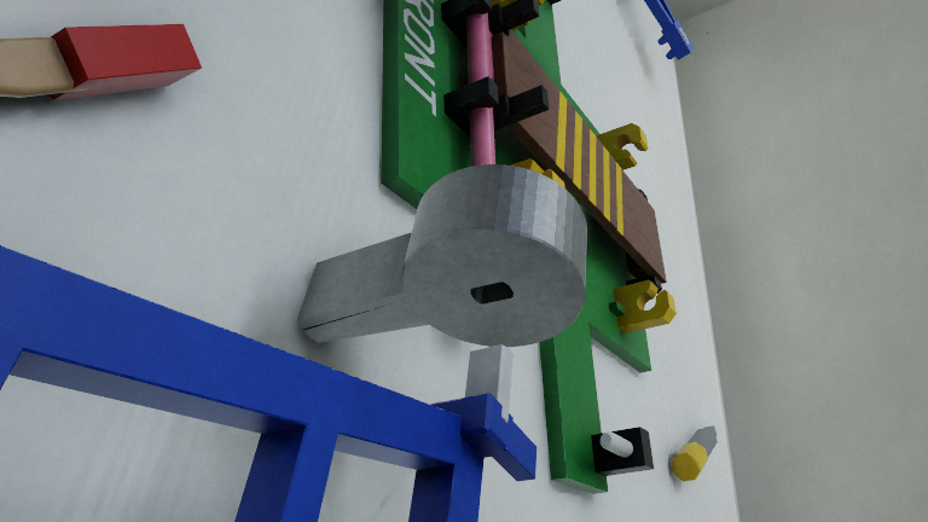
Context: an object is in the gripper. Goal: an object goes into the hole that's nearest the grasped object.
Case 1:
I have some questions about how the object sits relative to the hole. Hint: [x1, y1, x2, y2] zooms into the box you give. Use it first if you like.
[310, 220, 600, 510]
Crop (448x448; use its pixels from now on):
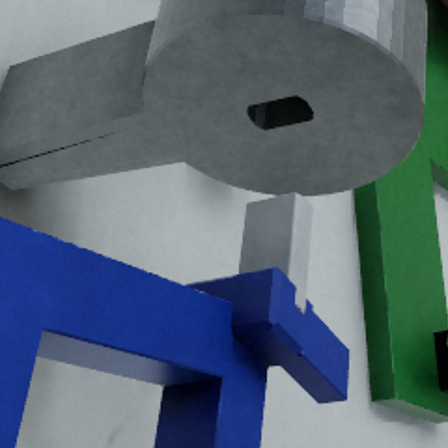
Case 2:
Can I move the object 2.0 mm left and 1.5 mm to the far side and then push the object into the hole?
No. Swing the object's rear end 2.1° to the near side, pivoting on its leading end. Then make that move, and push it straight in.
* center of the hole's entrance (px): [280, 113]
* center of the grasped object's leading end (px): [279, 206]
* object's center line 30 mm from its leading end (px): [262, 386]
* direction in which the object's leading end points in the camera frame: [0.11, -0.76, 0.64]
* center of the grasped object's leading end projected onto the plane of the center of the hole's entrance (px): [292, 108]
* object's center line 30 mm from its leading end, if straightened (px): [257, 381]
